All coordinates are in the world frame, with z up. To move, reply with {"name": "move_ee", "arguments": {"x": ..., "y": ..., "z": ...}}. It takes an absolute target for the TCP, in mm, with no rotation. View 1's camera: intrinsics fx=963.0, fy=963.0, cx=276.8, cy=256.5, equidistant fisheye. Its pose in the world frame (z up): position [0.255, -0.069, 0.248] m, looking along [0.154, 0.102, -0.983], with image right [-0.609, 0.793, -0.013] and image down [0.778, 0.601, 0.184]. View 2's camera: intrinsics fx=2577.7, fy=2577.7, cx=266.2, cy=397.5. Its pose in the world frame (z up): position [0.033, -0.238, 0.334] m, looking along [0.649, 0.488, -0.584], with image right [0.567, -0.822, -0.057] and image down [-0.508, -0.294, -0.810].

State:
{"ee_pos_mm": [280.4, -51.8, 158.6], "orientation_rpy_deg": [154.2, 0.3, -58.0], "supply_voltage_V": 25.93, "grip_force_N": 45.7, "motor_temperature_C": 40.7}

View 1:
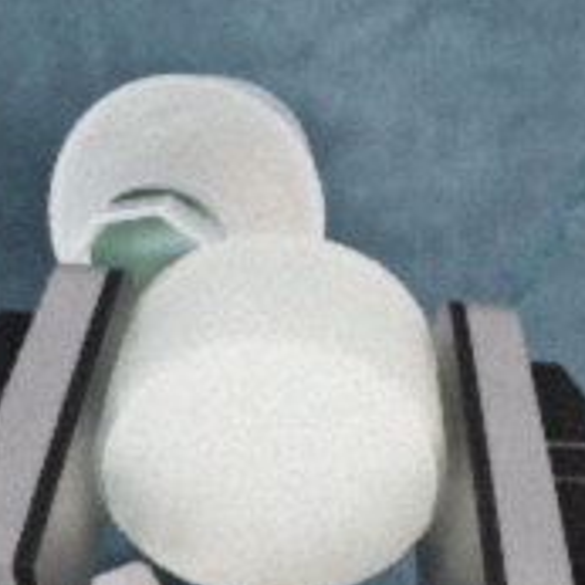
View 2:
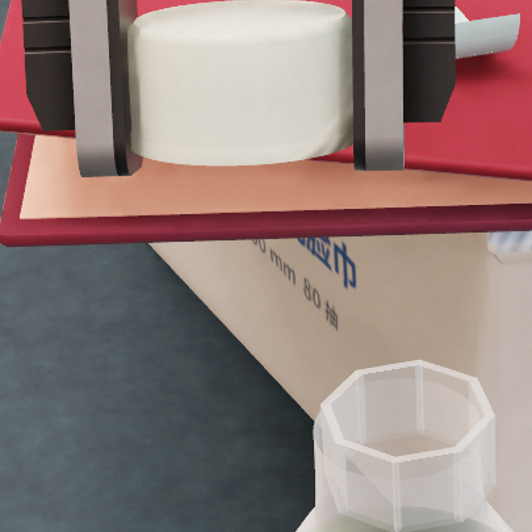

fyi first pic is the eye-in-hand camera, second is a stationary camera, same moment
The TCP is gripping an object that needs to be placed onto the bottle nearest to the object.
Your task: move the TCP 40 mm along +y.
{"name": "move_ee", "arguments": {"x": 280.4, "y": -11.8, "z": 158.6}}

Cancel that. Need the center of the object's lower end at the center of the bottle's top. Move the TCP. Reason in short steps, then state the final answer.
Now at [280.4, -51.8, 158.6]
Move by [15.0, -15.4, -49.7]
x: 280.4 + 15.0 = 295.4
y: -51.8 - 15.4 = -67.2
z: 158.6 - 49.7 = 108.9
Final answer: {"name": "move_ee", "arguments": {"x": 295.4, "y": -67.2, "z": 108.9}}
